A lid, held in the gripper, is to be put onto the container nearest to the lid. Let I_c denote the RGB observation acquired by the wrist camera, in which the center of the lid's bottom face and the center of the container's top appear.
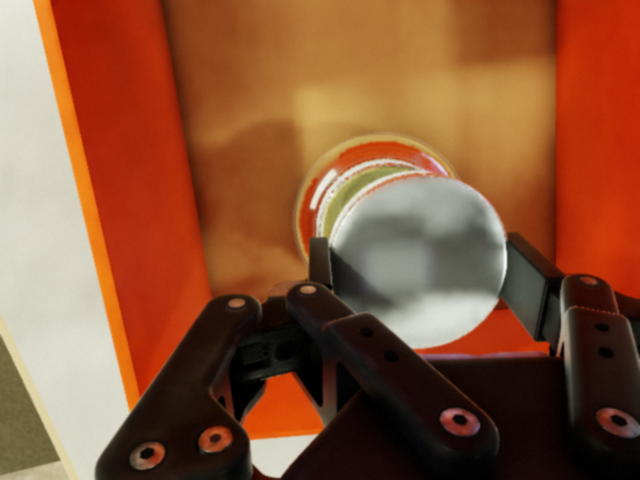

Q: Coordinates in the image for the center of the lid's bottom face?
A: (412, 256)

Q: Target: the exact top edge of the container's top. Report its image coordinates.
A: (389, 162)

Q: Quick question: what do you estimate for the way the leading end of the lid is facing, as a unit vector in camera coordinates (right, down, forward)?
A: [0.01, -0.19, 0.98]

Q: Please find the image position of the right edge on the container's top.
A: (458, 234)

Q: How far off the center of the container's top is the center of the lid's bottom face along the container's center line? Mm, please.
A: Can't tell exactly when looking along the axis: probably 9 to 29 mm. A side view would help.

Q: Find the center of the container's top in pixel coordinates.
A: (387, 233)

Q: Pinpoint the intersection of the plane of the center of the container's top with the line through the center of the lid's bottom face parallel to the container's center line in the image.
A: (403, 243)

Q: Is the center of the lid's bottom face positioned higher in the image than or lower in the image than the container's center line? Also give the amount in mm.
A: 4.1 mm lower

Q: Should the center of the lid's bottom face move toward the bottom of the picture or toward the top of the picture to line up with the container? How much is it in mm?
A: 4.1 mm up

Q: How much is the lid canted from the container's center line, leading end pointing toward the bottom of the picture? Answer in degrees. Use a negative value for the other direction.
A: +2

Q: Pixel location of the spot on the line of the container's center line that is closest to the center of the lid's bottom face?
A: (394, 245)

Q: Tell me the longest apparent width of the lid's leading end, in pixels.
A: 171

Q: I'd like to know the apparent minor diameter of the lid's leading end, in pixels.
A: 163
